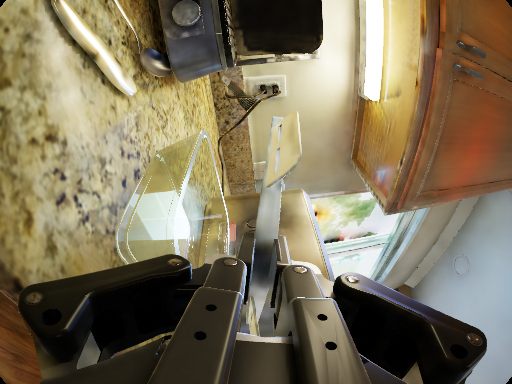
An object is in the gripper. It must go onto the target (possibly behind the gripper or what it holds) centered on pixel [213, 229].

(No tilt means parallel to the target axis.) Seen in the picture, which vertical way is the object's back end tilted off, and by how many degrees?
Down, 13°
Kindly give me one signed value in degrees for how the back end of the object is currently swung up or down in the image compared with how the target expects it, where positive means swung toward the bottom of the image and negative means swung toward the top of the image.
+13°
